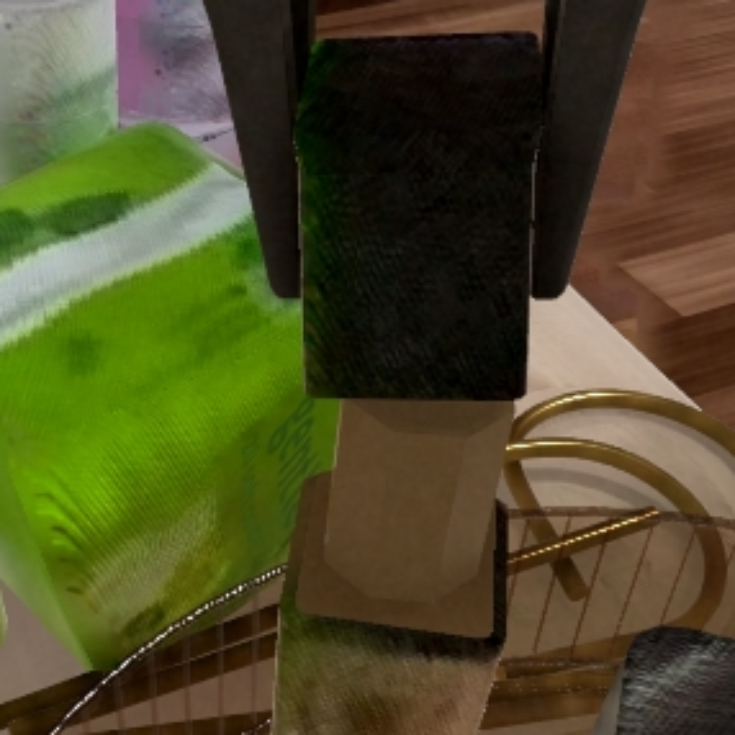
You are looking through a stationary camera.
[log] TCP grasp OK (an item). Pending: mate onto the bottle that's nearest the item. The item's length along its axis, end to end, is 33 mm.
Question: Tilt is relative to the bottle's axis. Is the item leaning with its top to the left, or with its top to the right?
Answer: Top to the left
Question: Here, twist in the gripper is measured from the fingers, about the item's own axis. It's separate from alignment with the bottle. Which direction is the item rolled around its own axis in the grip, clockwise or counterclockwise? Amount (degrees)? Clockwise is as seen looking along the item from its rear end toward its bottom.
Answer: 0 degrees
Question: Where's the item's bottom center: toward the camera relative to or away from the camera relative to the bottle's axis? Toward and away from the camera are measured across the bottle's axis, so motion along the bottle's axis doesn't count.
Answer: Away
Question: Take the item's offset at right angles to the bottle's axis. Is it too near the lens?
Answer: No
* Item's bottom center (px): (418,327)
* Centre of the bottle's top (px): (428,382)
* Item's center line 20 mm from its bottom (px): (419,189)
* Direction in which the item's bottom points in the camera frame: [0.10, 0.71, 0.70]
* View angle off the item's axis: 55 degrees
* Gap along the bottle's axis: 3.7 mm
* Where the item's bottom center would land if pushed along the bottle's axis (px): (414,350)
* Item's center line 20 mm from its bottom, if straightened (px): (440,188)
